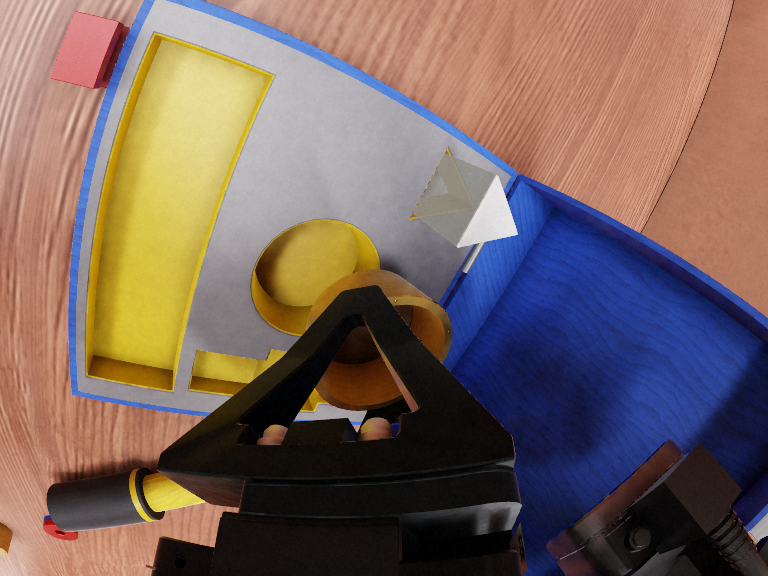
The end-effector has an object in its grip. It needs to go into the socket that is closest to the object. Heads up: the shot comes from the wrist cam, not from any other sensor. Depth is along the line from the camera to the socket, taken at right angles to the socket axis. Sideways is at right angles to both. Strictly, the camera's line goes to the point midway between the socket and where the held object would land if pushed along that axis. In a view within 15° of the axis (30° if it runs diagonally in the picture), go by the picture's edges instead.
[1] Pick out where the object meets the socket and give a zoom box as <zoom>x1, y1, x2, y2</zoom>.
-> <zoom>200, 80, 520, 400</zoom>
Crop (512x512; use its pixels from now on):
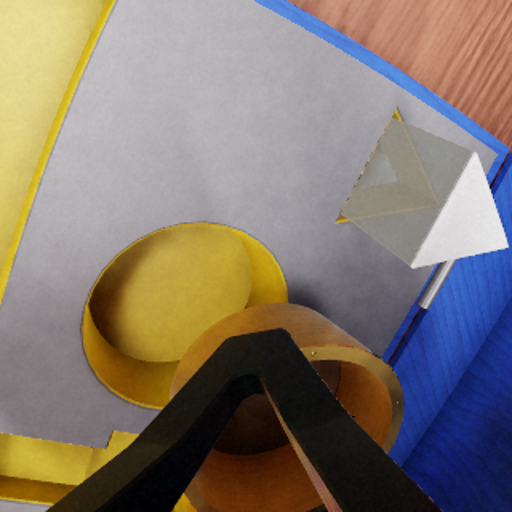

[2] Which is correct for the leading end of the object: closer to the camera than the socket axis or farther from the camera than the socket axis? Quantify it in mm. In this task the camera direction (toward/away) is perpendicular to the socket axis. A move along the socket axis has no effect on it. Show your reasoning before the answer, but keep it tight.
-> Leading end at (260, 384), socket at (189, 324)
Gap along the axis ≈ 17.6 mm
Pushed straight in, it lands at (239, 349)
Its miss has a component of 46.0 px farther from the camera
Scale that way ≈ 2.85 px/mm
Offset = 46.0 / 2.85 = 16.1 mm
Answer: Farther, 16.1 mm

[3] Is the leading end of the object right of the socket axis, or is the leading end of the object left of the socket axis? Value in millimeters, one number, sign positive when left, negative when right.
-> -8.7
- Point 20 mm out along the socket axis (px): (210, 365)
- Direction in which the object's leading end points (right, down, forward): [-0.38, -0.52, 0.76]
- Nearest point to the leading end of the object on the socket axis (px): (207, 359)
